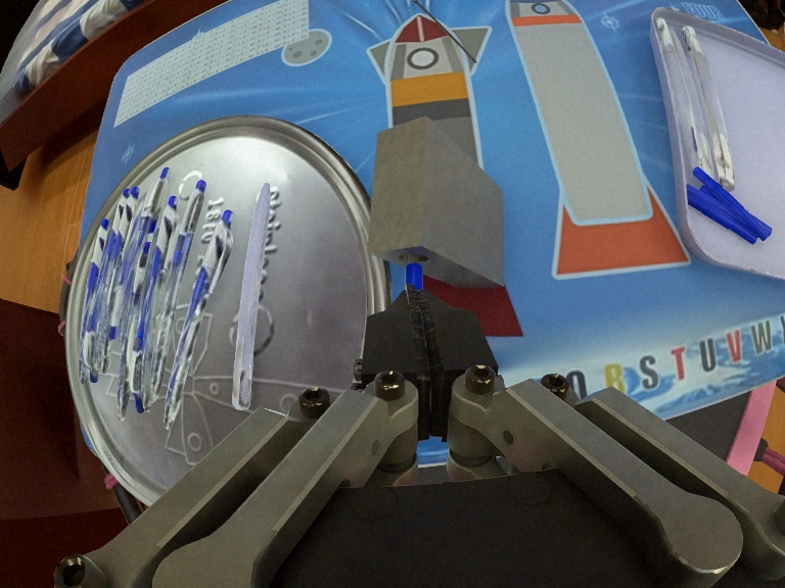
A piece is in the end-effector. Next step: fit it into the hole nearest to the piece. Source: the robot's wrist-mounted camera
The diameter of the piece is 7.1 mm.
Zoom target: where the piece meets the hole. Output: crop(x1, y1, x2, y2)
crop(360, 220, 470, 330)
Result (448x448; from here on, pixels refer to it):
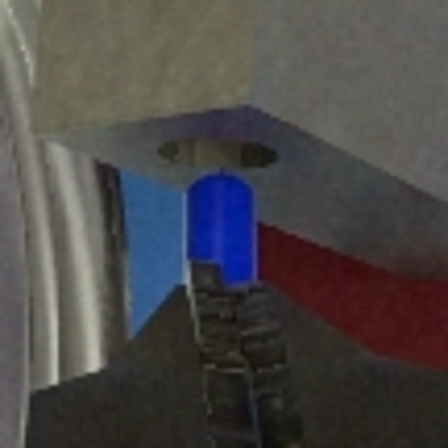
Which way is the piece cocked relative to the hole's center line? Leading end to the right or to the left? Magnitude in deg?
3° left
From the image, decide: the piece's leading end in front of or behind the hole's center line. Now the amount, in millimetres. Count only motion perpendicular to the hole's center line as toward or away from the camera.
2 mm behind
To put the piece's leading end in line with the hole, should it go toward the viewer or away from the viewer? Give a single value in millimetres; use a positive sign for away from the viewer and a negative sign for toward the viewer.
-2
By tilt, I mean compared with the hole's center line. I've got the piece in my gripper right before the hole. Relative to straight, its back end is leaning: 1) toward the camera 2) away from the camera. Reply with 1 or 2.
1
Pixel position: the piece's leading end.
[218, 181]
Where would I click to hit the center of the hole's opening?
[218, 154]
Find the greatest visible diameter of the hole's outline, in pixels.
122
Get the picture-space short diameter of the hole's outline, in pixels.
31
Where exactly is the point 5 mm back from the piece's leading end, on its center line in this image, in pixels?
[219, 235]
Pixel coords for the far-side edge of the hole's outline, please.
[217, 169]
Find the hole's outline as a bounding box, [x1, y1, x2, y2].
[157, 138, 279, 169]
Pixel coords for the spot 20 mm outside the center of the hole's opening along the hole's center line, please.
[206, 388]
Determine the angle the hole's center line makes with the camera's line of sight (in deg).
75
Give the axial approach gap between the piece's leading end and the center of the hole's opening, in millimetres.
2
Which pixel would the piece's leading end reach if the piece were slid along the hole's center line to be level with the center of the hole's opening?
[219, 160]
